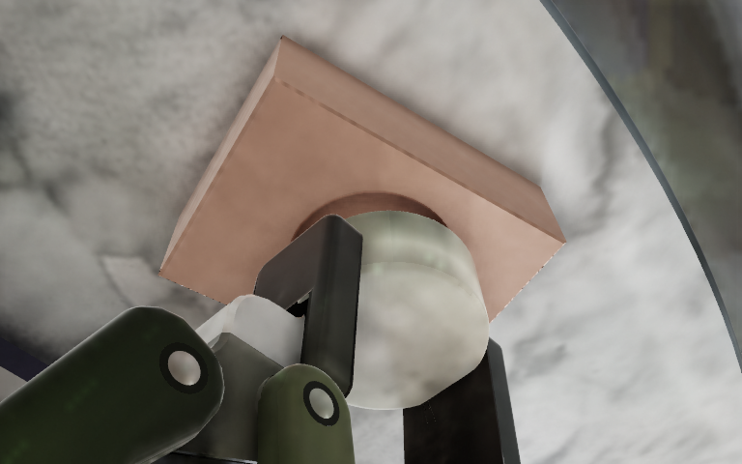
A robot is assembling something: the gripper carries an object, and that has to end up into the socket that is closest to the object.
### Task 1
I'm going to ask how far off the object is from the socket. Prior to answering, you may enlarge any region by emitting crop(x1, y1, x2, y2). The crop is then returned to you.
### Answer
crop(230, 104, 590, 464)
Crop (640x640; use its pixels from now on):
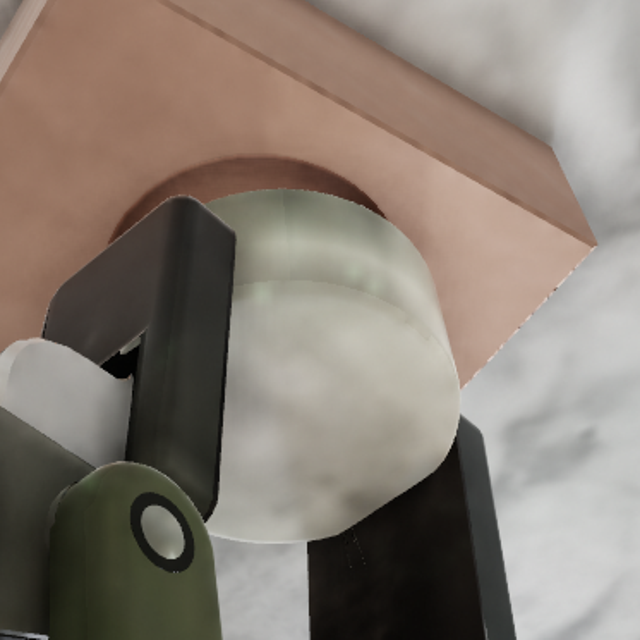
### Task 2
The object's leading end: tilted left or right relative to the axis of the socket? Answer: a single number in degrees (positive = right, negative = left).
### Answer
0
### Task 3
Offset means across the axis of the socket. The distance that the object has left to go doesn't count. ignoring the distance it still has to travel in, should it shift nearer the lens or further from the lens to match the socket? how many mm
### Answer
further from the lens, 4.4 mm
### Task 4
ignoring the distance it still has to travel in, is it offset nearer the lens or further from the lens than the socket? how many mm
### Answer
nearer the lens, 4.4 mm
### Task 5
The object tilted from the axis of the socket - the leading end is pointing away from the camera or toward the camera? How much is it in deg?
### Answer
toward, 1°
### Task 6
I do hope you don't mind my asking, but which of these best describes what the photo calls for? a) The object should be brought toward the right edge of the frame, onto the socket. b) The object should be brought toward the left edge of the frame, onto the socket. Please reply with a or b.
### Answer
b
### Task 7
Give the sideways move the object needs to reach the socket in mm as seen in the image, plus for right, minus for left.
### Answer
-2.3 mm
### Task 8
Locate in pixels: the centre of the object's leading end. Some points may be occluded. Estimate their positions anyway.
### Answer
(275, 324)
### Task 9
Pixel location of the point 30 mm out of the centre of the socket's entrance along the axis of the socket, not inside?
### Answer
(263, 456)
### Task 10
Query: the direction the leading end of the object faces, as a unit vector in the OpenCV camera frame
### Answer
[-0.04, -0.57, 0.82]
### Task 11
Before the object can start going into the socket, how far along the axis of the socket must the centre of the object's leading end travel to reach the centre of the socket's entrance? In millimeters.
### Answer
13.9 mm
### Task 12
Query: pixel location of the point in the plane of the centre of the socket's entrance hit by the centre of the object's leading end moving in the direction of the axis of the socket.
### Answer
(269, 254)
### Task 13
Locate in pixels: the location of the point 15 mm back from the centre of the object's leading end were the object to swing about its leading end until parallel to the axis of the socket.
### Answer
(283, 415)
